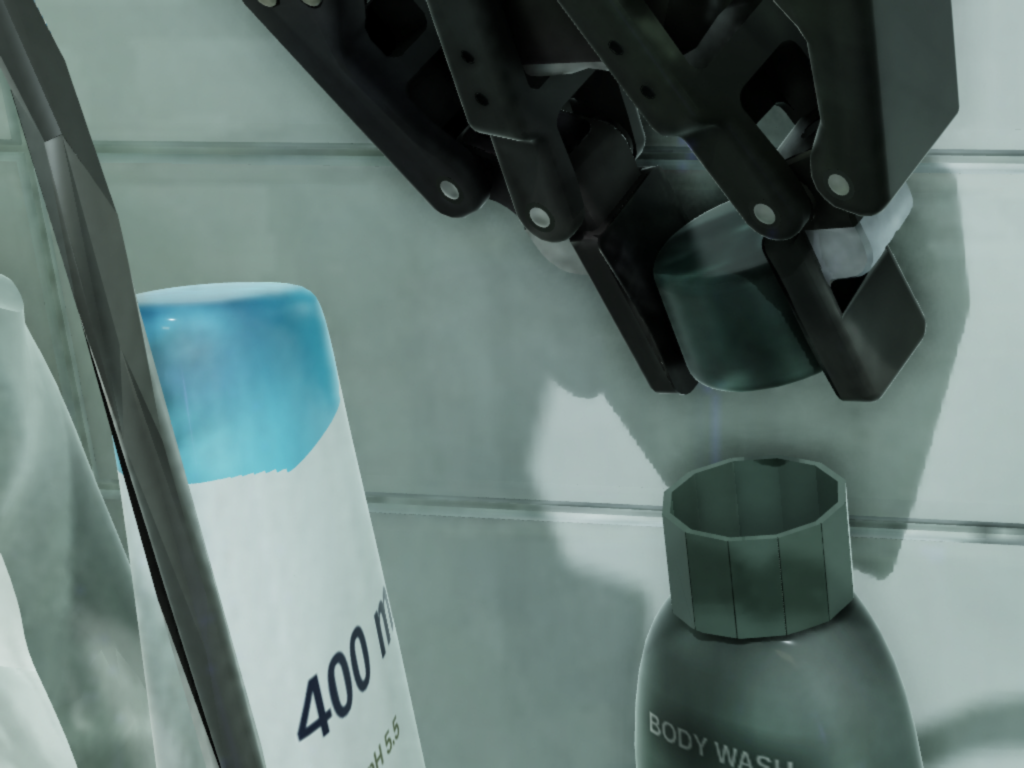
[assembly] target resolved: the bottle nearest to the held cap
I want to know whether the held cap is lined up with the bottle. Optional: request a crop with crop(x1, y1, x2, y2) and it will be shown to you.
crop(500, 220, 960, 680)
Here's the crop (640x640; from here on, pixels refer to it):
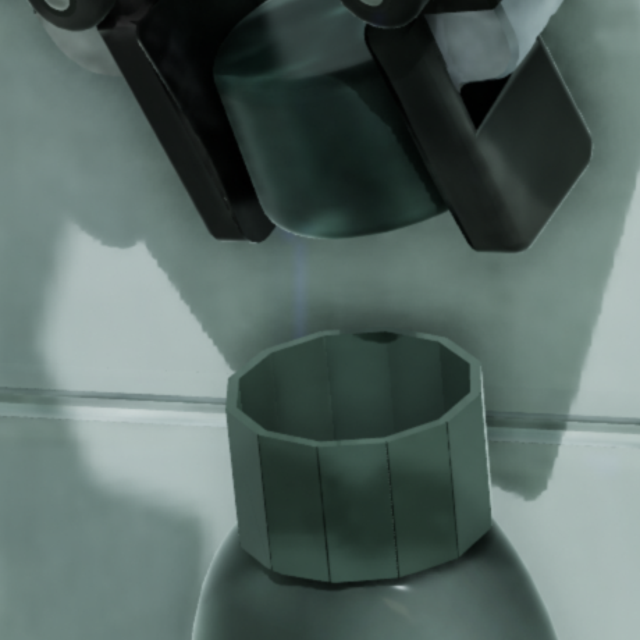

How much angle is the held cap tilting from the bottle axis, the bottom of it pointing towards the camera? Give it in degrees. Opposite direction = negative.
-1.4

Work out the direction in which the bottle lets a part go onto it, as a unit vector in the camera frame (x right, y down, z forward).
[0.12, 0.90, 0.42]

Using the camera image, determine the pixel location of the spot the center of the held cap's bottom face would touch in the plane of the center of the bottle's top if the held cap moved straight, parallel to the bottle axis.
(418, 324)

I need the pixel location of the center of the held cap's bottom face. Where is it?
(404, 172)

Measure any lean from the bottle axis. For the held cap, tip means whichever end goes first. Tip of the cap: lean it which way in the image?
Left

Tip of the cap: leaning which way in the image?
Right

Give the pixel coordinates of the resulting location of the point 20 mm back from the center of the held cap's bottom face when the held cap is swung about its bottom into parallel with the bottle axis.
(390, 28)

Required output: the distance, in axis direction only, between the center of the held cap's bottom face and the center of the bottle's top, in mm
21.7 mm

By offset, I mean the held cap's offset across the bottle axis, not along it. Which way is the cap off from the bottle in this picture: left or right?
right

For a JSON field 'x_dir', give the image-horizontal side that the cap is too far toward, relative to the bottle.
right

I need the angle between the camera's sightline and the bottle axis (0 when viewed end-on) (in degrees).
63.2°

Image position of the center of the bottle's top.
(352, 384)

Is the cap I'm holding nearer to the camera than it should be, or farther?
It's farther than it should be.

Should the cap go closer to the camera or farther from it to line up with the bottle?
Closer

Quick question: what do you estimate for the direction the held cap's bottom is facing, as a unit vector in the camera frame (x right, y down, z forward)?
[0.36, 0.84, 0.41]
